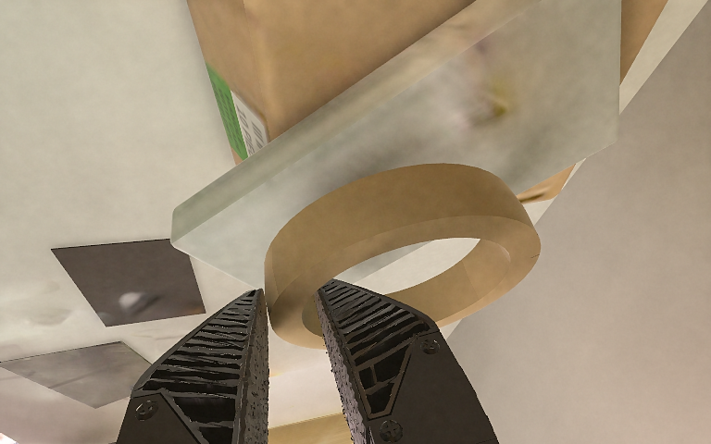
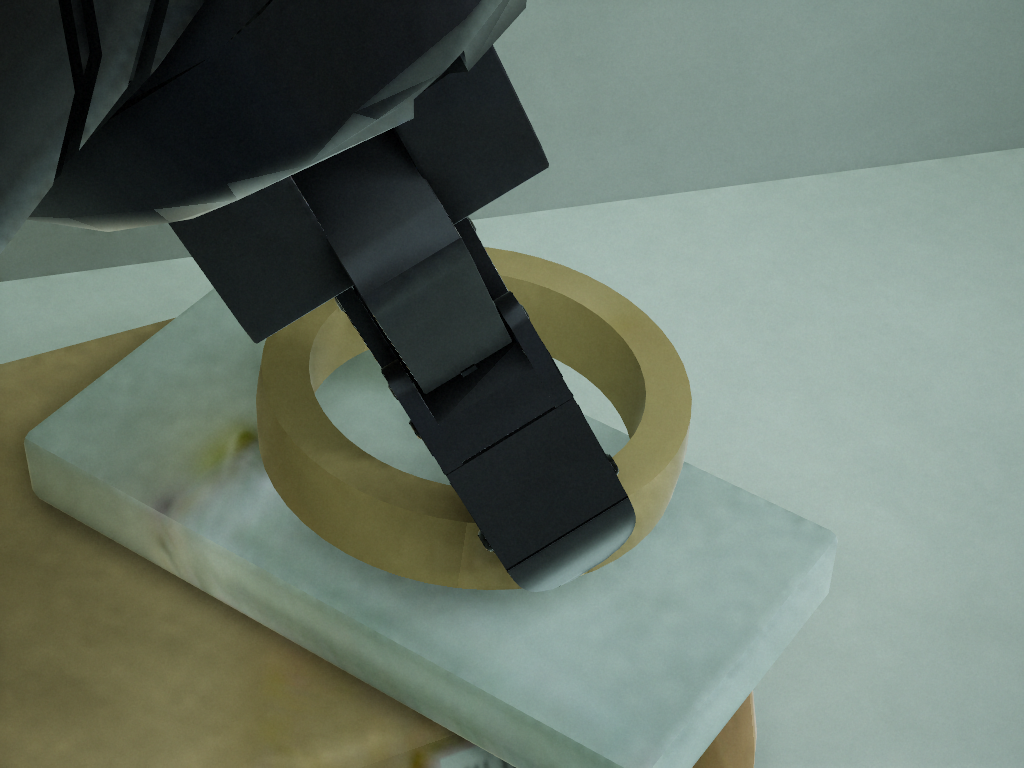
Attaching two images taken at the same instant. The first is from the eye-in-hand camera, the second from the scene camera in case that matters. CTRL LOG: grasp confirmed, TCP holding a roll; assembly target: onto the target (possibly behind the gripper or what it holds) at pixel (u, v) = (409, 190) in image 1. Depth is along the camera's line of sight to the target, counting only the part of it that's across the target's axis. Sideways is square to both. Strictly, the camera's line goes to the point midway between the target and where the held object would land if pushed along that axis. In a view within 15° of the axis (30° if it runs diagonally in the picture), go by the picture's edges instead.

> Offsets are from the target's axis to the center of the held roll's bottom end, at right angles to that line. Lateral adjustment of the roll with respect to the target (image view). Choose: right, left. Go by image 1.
Right
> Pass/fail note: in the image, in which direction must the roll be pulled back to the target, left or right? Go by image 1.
Right
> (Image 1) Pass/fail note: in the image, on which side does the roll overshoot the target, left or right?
Left
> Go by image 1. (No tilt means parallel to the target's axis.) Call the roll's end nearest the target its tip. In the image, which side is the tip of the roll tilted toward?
Right
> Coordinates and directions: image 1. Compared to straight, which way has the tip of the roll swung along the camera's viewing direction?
Toward the camera
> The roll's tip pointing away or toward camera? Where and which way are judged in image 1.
toward
